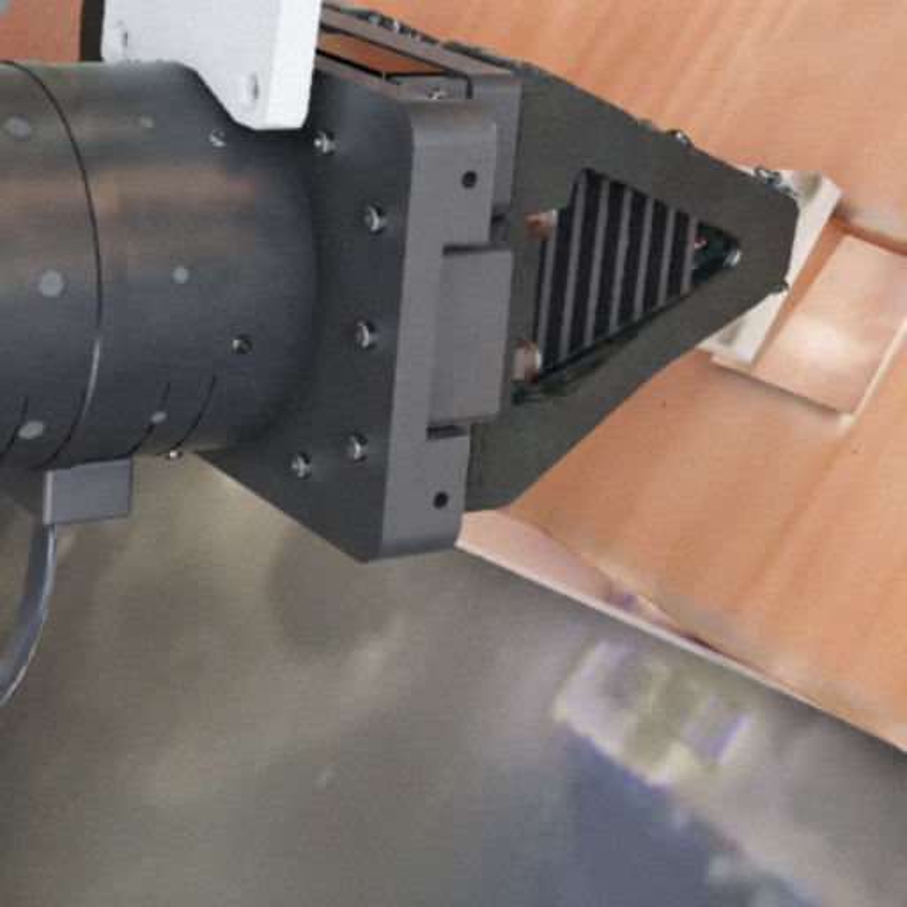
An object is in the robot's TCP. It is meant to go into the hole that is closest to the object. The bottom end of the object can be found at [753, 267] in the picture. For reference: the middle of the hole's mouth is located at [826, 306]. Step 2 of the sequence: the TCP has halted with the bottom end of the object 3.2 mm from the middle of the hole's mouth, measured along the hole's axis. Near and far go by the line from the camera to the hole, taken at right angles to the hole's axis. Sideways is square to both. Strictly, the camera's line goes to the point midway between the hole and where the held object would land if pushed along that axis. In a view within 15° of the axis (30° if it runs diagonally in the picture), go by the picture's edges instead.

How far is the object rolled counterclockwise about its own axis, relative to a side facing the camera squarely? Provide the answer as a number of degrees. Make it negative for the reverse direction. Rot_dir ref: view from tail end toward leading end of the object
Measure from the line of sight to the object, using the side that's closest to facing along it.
18

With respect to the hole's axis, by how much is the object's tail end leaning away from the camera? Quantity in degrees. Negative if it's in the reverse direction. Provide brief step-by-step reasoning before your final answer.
If it were straight, the object would be seen about 51° from end-on
It's seen about 50° from end-on
Its tail end leans 51 - 50 = 1° towards the camera, so its leading end points away from the camera
Answer: -1

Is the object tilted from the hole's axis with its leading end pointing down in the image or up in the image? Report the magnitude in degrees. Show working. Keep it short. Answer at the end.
Leading end at [753, 267]
10 mm back along its center line: [718, 238]
If it were straight, that would be at [716, 239]
The difference has a component of 1.6 px up in the image
At about 6.03 px/mm, that's 1.6 / 6.03 = 0.3 mm
Its tail end leans asin(0.3 / 10) = 2° that way, so its leading end points down in the image
Answer: Down, 2°

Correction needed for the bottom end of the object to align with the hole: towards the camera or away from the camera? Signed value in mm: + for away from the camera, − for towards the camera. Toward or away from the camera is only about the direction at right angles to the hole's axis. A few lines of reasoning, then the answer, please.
Leading end at [753, 267], hole at [826, 306]
Gap along the axis ≈ 3.2 mm
Pushed straight in, it lands at [764, 276]
Its miss has a component of 67.1 px away from the camera
Scale that way ≈ 3.86 px/mm
Offset = 67.1 / 3.86 = 17.4 mm
Answer: -17.4

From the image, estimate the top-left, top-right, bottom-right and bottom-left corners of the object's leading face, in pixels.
[754, 175], [844, 191], [751, 365], [664, 341]

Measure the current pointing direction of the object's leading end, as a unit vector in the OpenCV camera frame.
[0.65, 0.45, 0.61]

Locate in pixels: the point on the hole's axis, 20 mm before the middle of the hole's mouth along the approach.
[752, 248]

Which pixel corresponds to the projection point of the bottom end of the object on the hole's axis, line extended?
[815, 297]
